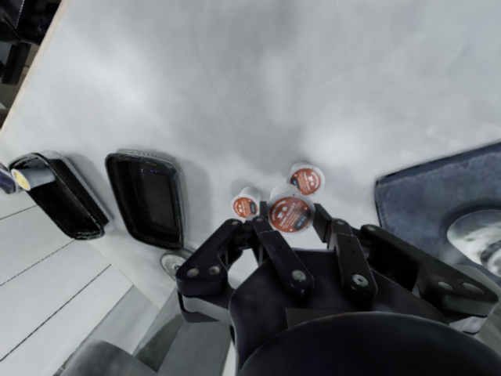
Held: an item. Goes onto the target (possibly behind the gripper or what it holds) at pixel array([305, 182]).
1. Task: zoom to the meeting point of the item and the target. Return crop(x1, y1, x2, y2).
crop(210, 130, 340, 260)
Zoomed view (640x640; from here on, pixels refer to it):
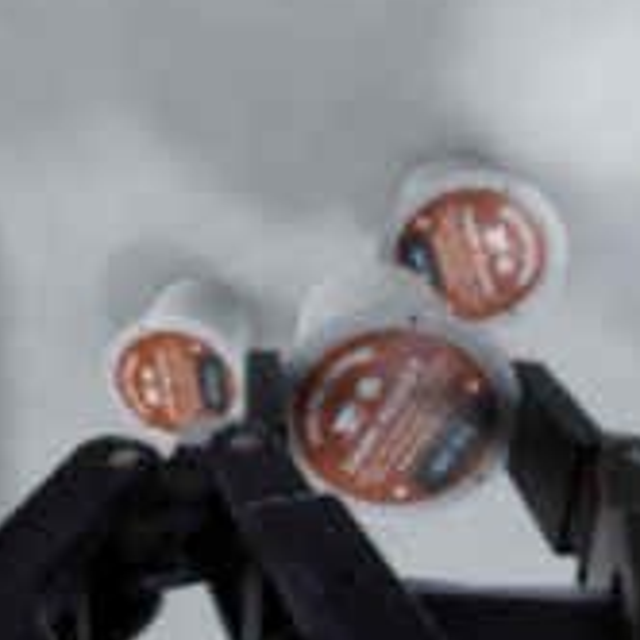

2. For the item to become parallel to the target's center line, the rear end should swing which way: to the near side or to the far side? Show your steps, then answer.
Leading end at (371, 329)
30 mm back along its center line: (385, 385)
If it were straight, that would be at (368, 395)
The difference has a component of 8.8 px to the near side
At about 3.84 px/mm, that's 8.8 / 3.84 = 2.3 mm
Its rear end leans asin(2.3 / 30) = 4° that way, so its leading end points to the far side
Final answer: far side

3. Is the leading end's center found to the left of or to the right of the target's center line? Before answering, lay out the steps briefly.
Leading end at (371, 329), target at (469, 258)
Gap along the axis ≈ 32.6 mm
Pushed straight on, it lands at (374, 275)
Its miss has a component of 95.8 px left
Scale that way ≈ 3.64 px/mm
Offset = 95.8 / 3.64 = 26.3 mm
Final answer: left

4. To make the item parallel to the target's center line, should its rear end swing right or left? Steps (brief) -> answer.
Leading end at (371, 329)
30 mm back along its center line: (385, 385)
If it were straight, that would be at (368, 395)
The difference has a component of 17.9 px right
At about 4.64 px/mm, that's 17.9 / 4.64 = 3.9 mm
Its rear end leans asin(3.9 / 30) = 7° that way, so its leading end points left
Final answer: left

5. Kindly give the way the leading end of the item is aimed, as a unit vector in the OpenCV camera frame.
[0.10, -0.36, 0.93]

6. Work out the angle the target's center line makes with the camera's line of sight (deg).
25 degrees

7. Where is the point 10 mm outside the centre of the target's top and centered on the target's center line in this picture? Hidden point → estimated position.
(472, 273)

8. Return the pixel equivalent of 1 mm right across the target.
3.8

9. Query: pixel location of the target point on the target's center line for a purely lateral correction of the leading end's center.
(480, 313)
